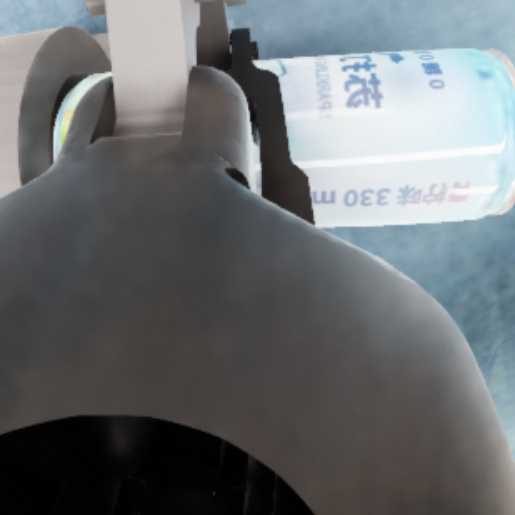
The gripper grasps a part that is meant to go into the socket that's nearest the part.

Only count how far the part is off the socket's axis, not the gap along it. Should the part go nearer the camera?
No

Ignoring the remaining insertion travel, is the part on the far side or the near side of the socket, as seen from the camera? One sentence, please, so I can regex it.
It is on the near side.

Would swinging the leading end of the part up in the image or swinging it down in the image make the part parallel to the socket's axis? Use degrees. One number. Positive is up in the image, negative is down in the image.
-0.7

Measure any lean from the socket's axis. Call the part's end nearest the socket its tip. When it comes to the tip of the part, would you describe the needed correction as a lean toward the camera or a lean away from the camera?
Toward

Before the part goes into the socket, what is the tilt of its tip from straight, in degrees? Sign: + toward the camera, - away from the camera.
-3.9°
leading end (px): (86, 147)
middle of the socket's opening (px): (86, 147)
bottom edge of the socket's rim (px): (89, 221)
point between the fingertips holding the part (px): (225, 133)
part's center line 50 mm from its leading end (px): (217, 145)
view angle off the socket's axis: 64.8 degrees
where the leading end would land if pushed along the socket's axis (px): (81, 147)
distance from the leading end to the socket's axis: 5.1 mm
